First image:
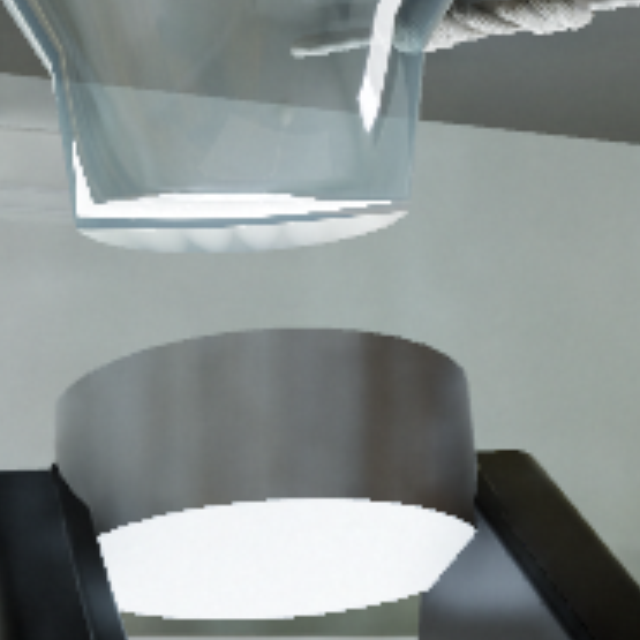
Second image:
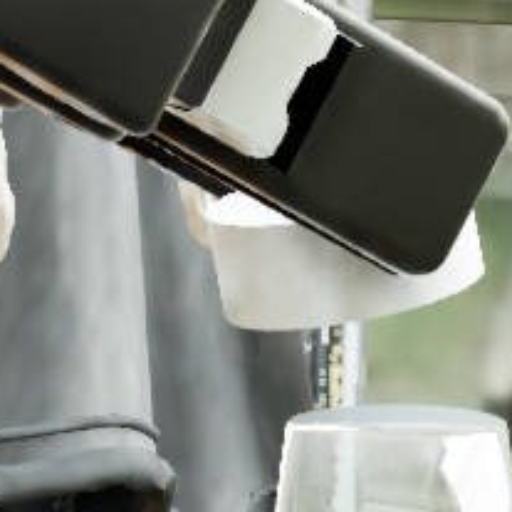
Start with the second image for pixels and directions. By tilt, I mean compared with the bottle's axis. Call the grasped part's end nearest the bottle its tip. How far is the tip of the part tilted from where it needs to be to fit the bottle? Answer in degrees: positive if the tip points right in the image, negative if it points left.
+11°
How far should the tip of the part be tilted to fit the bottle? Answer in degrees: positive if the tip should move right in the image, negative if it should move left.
-11°
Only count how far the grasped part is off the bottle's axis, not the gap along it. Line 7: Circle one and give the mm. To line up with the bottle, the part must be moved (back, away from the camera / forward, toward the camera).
Back, away from the camera, 2.1 mm
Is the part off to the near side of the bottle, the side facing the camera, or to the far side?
near
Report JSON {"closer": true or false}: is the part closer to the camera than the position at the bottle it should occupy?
{"closer": true}
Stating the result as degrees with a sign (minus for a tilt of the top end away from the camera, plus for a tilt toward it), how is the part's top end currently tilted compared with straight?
+4°
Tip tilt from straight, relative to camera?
4° away from the camera.
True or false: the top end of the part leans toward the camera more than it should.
True
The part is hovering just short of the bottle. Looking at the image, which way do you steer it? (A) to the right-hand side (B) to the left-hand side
A
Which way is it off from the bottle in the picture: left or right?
Left
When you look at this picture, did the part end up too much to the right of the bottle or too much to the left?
left
